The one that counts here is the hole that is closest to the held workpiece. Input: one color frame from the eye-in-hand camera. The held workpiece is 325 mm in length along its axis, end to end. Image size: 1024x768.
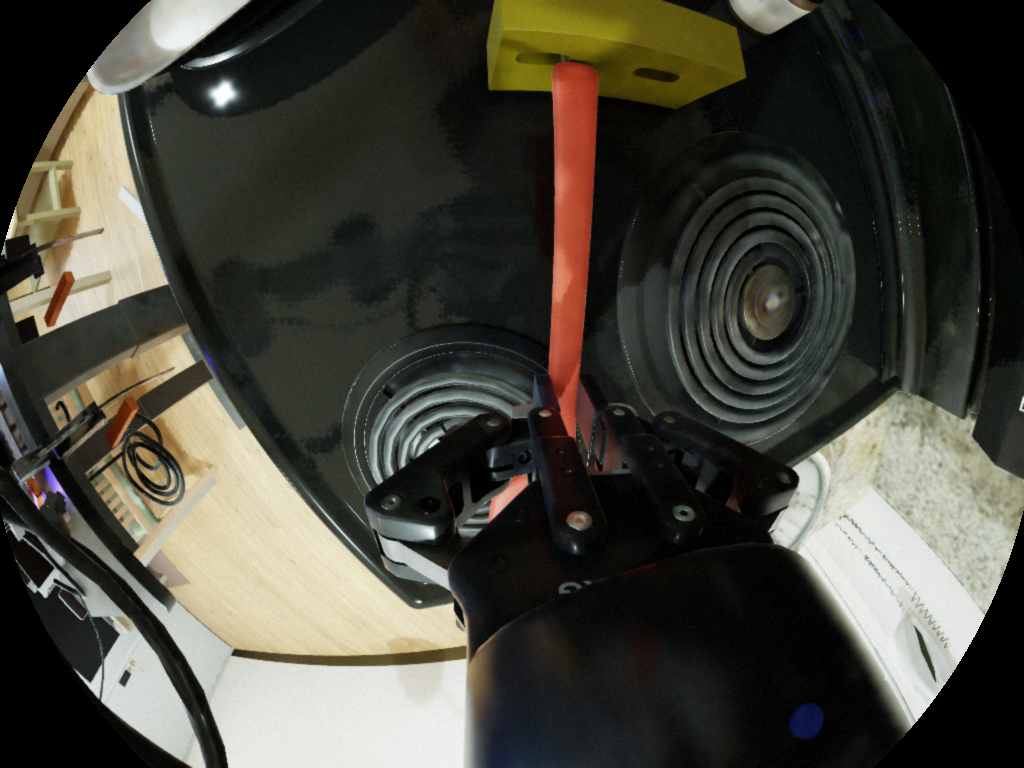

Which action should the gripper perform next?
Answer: Tilt the held workpiece's back end 4° to the right, pivoting on its leading end. Shift the held workpiece 13.5 mm to the left. Then slide it straight in.
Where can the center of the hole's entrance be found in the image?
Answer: (543, 58)
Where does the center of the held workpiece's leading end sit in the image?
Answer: (575, 64)
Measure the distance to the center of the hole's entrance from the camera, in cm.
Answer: 17.8 cm
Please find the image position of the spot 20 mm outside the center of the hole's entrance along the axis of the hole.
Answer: (546, 96)
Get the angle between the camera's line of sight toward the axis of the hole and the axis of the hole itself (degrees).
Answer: 62°
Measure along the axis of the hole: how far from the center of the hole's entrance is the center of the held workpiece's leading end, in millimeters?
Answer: 3.8 mm
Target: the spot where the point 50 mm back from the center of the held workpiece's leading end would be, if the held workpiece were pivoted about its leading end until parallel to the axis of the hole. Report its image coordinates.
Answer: (583, 167)
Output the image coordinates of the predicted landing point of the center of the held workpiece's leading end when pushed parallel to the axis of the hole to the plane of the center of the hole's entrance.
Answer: (574, 57)
